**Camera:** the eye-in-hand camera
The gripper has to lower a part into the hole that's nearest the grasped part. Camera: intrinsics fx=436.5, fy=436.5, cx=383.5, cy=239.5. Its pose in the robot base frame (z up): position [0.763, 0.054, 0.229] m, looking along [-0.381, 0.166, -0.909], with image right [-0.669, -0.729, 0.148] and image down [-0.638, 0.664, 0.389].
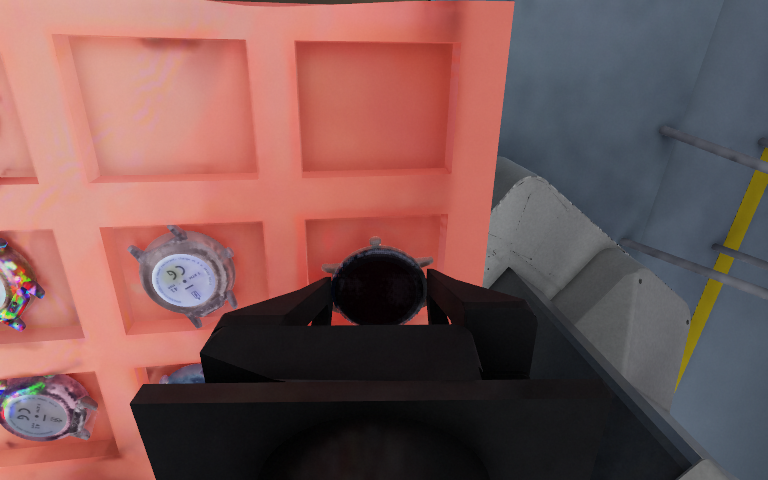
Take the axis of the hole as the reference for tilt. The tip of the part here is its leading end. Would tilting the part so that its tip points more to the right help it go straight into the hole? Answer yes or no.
no
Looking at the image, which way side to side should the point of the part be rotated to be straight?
Left
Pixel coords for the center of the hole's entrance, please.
[376, 269]
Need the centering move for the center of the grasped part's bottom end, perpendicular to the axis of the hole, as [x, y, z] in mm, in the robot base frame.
[-0.5, -0.3, 0.0]
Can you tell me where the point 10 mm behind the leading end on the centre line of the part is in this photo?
[379, 292]
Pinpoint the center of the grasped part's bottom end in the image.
[379, 280]
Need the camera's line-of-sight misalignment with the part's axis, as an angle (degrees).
31°
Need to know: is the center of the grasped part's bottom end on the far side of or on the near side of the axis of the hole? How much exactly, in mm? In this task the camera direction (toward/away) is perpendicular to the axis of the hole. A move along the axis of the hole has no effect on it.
0 mm
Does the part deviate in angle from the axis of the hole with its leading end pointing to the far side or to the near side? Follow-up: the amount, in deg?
near side, 1°
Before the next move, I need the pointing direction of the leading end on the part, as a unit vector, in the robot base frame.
[-0.05, -0.12, -0.99]
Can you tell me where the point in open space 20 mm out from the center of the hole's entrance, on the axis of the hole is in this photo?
[382, 289]
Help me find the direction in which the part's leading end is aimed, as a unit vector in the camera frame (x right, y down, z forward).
[-0.02, -0.43, 0.90]
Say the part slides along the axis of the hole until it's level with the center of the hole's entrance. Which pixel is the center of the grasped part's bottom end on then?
[375, 269]
